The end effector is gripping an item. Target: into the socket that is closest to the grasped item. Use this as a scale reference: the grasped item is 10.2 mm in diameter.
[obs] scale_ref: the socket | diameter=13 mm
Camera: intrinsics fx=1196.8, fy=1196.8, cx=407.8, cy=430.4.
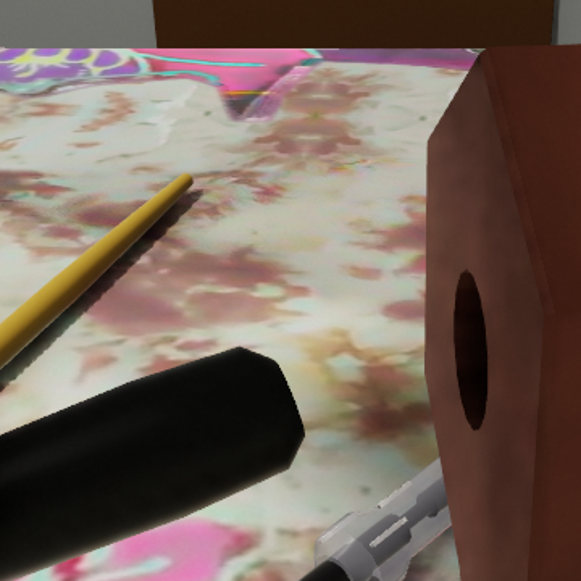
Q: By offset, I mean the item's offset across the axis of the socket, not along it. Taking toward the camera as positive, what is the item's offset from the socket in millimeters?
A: 8.9 mm
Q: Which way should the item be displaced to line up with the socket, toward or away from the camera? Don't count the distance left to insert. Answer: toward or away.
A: away
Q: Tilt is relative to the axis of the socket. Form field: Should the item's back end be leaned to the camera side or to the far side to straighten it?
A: The back end should be leaned 4° to the far side.
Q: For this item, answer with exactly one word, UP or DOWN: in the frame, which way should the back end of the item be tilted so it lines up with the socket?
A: UP
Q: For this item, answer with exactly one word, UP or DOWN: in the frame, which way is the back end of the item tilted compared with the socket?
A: DOWN
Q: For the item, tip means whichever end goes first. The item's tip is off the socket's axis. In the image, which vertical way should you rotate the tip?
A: Down
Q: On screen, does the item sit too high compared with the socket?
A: No
